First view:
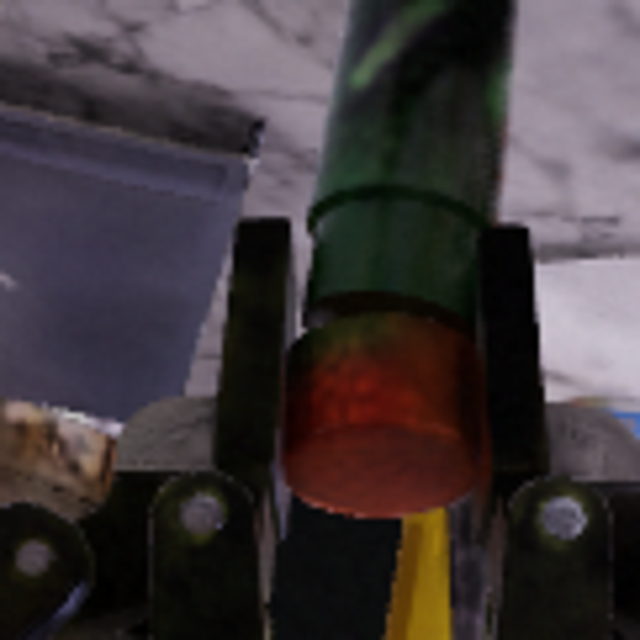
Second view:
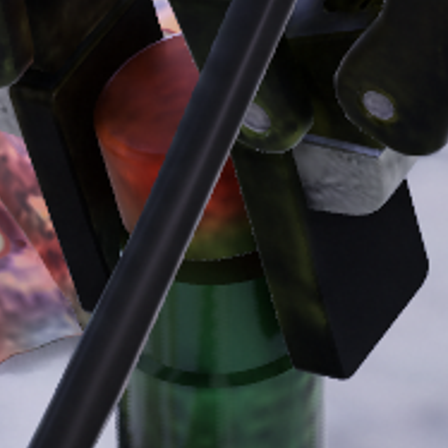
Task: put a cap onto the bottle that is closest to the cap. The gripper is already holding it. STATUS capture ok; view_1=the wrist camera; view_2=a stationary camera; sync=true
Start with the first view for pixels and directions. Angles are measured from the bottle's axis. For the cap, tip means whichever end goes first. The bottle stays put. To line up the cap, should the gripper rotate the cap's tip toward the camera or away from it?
Rotate the tip 10° toward the camera.

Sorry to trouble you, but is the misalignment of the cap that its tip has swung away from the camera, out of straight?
Yes

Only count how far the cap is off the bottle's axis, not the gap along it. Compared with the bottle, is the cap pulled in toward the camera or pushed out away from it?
Pushed out

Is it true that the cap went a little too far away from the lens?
Yes

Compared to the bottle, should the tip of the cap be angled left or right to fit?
Right.

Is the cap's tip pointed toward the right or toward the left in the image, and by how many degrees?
Toward the left, 7°
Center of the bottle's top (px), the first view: x=388, y=332
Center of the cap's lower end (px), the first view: x=382, y=369
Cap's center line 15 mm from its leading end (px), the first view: x=382, y=474
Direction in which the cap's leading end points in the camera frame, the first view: [0.04, -0.87, 0.50]
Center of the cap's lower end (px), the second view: x=227, y=190
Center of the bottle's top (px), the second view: x=214, y=228
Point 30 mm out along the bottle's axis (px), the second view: x=207, y=14
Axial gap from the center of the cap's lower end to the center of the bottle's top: 4.0 mm
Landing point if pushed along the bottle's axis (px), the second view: x=228, y=218
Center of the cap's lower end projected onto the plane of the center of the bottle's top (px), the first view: x=386, y=340
